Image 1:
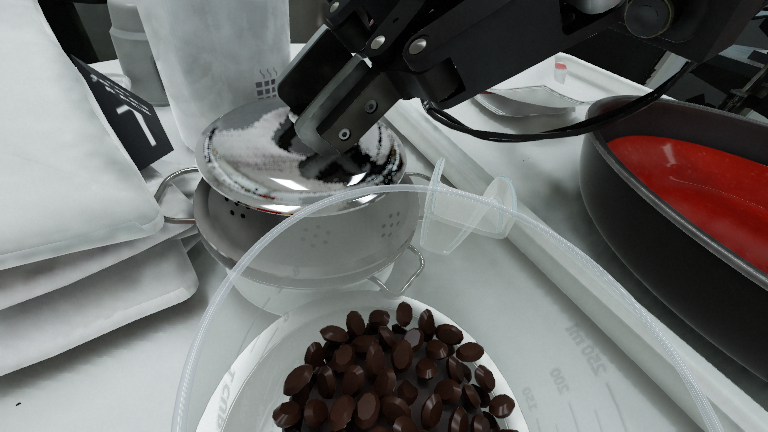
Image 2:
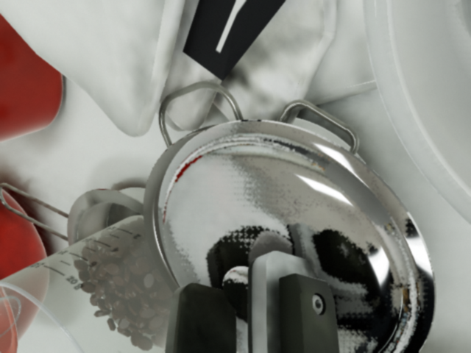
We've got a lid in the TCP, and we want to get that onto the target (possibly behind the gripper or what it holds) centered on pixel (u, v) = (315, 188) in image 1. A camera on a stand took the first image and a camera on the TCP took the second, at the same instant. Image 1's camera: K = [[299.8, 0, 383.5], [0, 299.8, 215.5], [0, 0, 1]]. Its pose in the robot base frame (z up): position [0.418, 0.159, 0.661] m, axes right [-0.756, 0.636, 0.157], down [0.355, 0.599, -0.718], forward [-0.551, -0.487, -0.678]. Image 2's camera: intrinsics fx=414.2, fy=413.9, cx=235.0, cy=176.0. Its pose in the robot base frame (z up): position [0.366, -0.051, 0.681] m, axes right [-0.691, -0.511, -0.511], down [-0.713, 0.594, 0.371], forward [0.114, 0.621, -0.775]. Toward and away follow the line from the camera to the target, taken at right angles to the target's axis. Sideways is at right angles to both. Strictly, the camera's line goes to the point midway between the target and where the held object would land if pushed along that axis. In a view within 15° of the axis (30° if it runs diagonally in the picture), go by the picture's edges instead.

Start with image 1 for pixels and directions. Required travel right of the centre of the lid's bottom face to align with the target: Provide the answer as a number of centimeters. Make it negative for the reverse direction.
0.31

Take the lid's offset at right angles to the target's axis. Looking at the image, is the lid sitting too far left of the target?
Yes

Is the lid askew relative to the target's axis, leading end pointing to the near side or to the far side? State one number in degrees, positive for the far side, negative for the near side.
1

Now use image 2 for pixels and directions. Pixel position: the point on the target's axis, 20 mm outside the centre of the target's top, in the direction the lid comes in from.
(214, 288)

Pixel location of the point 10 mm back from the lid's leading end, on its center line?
(258, 280)

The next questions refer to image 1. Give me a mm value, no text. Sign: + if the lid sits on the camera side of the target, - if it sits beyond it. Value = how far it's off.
-19.6

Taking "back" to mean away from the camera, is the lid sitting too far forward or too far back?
too far back

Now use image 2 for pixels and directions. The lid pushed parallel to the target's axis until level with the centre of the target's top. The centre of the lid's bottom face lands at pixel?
(286, 247)

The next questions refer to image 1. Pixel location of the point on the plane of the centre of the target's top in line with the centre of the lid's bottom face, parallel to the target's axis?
(309, 163)

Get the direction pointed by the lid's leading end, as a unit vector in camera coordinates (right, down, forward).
[-0.16, 0.70, 0.69]

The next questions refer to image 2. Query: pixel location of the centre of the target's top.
(244, 257)

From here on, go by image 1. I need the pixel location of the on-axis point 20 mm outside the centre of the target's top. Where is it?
(316, 151)

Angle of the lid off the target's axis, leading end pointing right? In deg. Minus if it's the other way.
0

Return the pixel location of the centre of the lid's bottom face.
(309, 146)

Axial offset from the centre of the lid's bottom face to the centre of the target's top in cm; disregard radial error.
1.02 cm

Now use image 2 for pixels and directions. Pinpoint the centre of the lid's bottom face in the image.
(273, 263)

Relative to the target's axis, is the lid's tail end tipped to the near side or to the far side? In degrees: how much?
1 degree to the far side

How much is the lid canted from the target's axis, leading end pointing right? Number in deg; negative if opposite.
1
